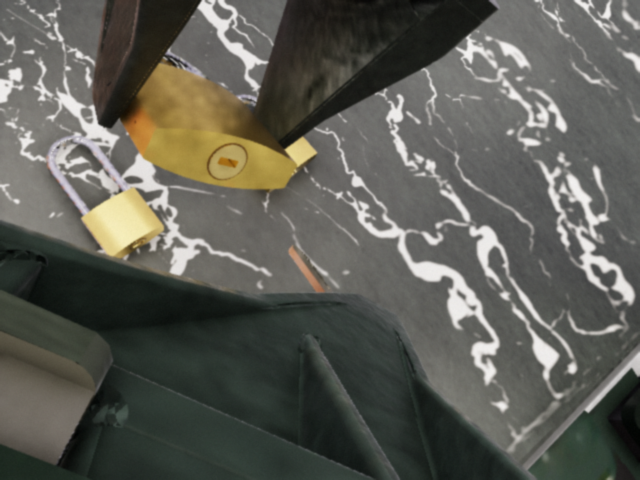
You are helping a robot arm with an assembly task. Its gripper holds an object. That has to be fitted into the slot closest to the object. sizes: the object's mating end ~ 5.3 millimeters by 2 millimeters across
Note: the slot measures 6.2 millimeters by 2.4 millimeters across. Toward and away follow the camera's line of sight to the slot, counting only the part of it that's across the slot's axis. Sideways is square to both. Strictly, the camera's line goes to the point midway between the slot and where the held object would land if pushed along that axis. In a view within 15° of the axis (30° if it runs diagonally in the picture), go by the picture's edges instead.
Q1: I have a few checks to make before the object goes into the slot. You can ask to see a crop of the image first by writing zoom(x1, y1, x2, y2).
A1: zoom(180, 140, 370, 330)
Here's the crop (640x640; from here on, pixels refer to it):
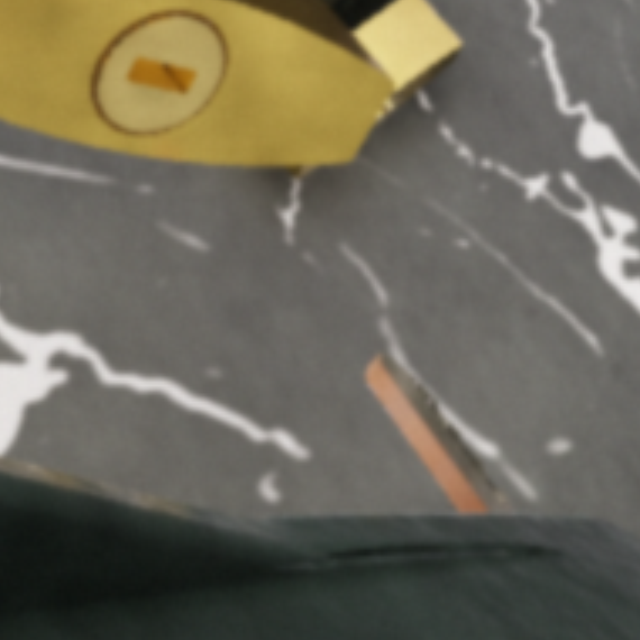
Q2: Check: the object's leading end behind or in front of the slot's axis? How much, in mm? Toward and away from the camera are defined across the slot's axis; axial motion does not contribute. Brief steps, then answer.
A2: Leading end at (378, 362), slot at (161, 75)
Gap along the axis ≈ 32.6 mm
Pushed straight in, it lands at (185, 108)
Its miss has a component of 40.1 px away from the viewer
Scale that way ≈ 9.02 px/mm
Offset = 40.1 / 9.02 = 4.4 mm
So: 4.4 mm behind
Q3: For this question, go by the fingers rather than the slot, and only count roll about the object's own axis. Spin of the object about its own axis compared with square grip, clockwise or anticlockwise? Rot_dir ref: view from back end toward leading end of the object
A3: Clockwise
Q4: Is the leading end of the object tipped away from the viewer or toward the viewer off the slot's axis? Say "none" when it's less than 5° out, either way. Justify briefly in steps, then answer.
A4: If it were straight, the object would be seen about 54° from end-on
It's seen about 51° from end-on
Its back end leans 54 - 51 = 3° toward the viewer, so its leading end points away from the viewer
So: none
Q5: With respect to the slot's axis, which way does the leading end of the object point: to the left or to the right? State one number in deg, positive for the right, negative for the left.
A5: 1
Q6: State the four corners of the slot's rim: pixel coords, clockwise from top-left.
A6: (136, 56), (199, 70), (186, 94), (123, 81)
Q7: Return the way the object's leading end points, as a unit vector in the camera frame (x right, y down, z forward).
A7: [-0.49, -0.62, 0.61]
